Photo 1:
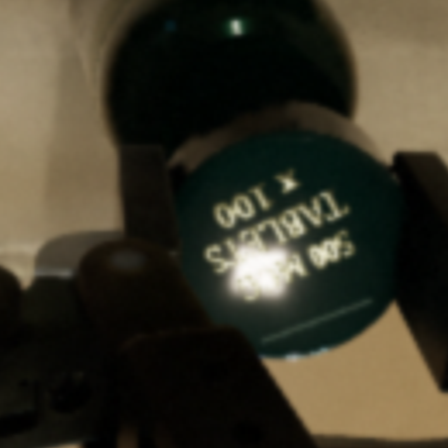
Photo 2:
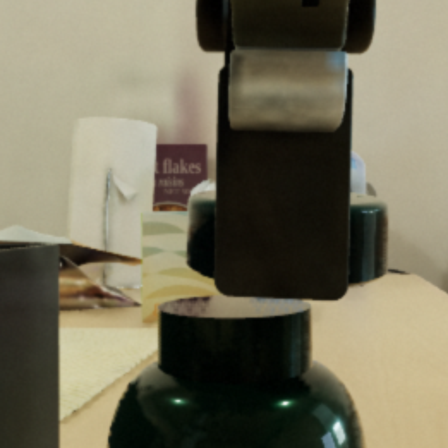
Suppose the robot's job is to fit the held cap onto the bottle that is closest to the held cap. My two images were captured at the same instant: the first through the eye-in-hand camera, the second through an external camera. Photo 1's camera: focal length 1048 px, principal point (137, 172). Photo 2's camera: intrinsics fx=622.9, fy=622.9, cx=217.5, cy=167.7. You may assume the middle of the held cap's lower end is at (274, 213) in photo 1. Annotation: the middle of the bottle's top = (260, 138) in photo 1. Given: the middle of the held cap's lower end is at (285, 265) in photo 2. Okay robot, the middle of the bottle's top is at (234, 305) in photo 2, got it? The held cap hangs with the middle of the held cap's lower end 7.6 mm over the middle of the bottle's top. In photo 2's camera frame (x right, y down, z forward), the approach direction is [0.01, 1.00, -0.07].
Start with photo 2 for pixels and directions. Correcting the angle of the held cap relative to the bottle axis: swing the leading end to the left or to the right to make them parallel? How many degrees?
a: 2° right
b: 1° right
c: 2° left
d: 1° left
a

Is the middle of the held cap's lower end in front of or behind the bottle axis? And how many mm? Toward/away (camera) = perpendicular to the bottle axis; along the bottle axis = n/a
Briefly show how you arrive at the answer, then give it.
Photo 2: leading end at (285, 265), bottle at (234, 305)
Photo 1: leading end at (274, 213), bottle at (260, 138)
Let g be the gap along the axis, d the offset away from photo 2's camera, and s the offset to the right in photo 2
s ≈ 10.3 mm
In photo 2 it looks 7.6 mm out along the axis: 0.99 g + 0.14 d - 0.01 s = 7.6
In photo 1 it looks -5.0 mm across the axis (right is positive): 0.82 d - 0.58 s = -5.0
Solving: g = 7.6 mm, d = 1.2 mm
Answer: Behind, 1.2 mm

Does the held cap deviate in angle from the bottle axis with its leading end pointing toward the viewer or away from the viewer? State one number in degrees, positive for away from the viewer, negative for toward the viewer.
+7
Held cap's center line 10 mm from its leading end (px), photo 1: (282, 242)
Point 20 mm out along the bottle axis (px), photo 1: (291, 184)
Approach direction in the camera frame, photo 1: [-0.12, -0.37, 0.92]
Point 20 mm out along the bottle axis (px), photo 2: (232, 204)
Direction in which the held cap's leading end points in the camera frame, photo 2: [-0.02, 1.00, 0.05]
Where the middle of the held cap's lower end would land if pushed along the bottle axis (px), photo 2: (285, 304)
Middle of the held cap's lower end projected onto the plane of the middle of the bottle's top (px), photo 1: (263, 195)

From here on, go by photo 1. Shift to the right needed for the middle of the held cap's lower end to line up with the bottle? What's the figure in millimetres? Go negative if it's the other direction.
-1.0
